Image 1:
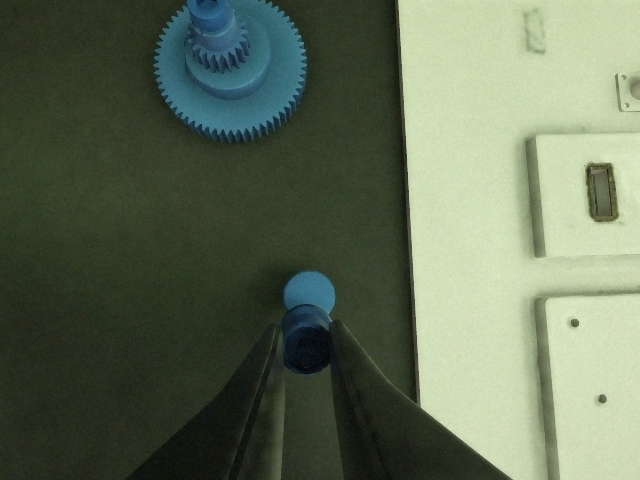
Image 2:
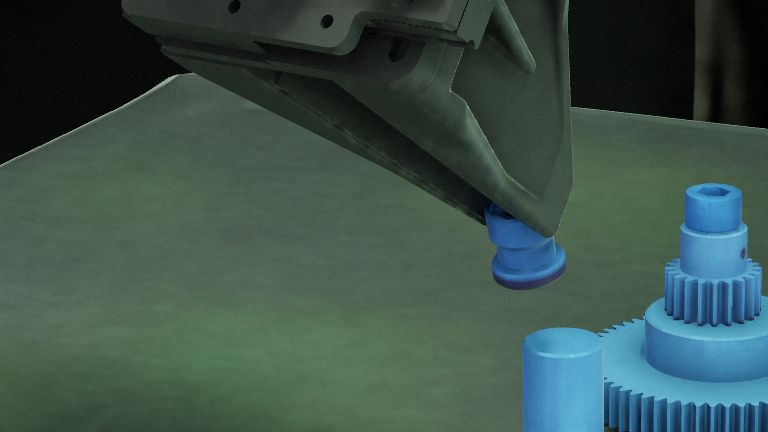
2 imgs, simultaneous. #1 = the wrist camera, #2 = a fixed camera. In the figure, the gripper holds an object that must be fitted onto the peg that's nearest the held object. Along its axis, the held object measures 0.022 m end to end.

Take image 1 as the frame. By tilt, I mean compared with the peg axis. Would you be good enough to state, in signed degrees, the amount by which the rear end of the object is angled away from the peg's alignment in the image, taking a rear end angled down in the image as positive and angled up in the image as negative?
+13°
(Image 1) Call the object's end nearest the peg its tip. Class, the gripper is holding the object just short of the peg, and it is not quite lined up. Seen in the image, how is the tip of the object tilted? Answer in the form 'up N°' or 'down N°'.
up 13°
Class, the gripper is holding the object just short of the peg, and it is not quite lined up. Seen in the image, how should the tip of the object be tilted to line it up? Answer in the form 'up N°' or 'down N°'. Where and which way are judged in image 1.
down 13°
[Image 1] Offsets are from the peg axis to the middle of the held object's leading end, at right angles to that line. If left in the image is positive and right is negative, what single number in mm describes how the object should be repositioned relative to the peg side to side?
-1.0 mm
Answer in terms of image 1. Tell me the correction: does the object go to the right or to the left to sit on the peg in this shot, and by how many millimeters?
To the right, 1.0 millimeters
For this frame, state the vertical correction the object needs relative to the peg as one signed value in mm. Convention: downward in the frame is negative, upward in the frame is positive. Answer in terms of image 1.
+8.6 mm
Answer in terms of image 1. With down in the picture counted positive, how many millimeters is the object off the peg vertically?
8.6 mm
